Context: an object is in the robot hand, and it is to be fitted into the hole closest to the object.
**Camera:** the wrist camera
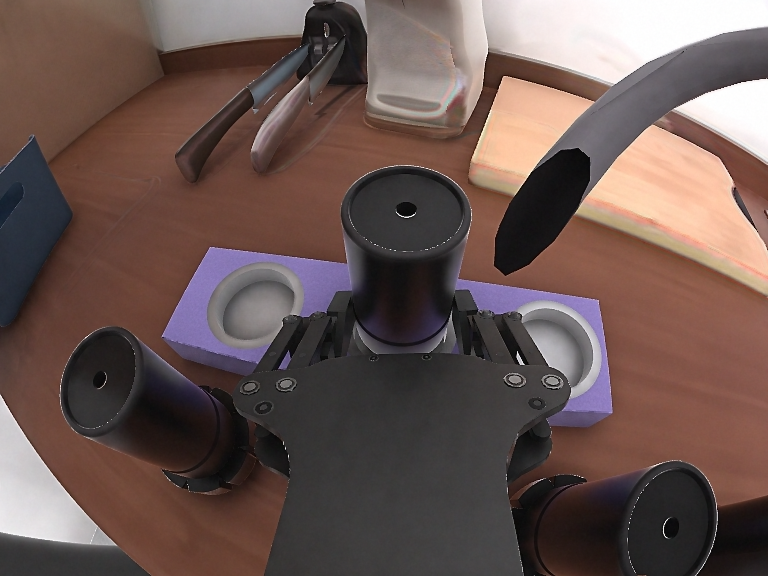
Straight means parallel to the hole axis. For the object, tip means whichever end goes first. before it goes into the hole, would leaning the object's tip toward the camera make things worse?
no
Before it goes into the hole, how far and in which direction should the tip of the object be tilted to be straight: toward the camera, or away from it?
4.2° toward the camera
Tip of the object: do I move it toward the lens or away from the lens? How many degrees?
Toward the lens, 4.2°
